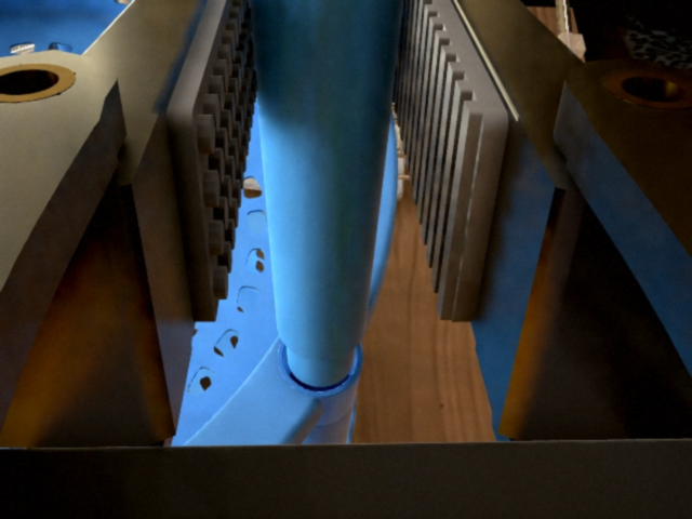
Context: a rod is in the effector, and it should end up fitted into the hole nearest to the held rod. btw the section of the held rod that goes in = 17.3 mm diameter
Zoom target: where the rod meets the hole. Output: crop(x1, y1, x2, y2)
crop(190, 230, 430, 470)
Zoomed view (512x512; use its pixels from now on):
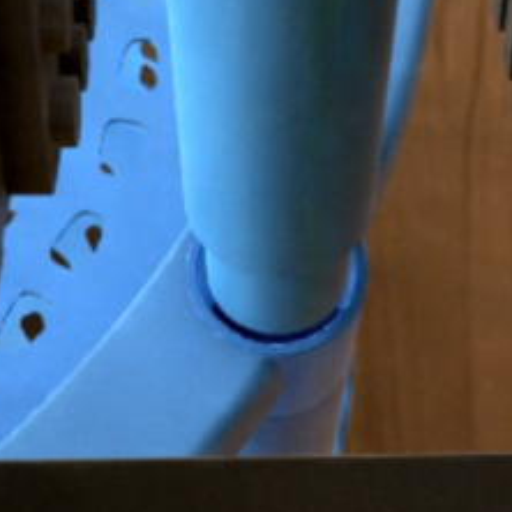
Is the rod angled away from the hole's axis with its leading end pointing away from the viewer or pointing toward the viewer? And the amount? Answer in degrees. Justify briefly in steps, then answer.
If it were straight, the rod would be seen about 20° from end-on
It's seen about 28° from end-on
Its top leans 28 - 20 = 8° away from the viewer, so its leading end points toward the viewer
Final answer: 8 degrees toward
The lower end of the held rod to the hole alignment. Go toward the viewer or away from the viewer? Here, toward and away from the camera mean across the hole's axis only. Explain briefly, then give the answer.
Leading end at (278, 271), hole at (277, 267)
Gap along the axis ≈ 3.1 mm
Pushed straight in, it lands at (278, 280)
Its miss has a component of 13.7 px toward the viewer
Scale that way ≈ 7.66 px/mm
Offset = 13.7 / 7.66 = 1.8 mm
Final answer: Away
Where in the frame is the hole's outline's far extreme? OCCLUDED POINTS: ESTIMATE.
(279, 194)
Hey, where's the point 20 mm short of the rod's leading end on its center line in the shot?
(279, 187)
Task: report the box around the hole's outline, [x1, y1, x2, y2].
[198, 194, 355, 343]
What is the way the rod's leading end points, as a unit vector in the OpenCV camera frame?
[-0.04, 0.58, 0.81]
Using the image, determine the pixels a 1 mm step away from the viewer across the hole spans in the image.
7.6
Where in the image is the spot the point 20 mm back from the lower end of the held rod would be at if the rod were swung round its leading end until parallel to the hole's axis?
(280, 208)
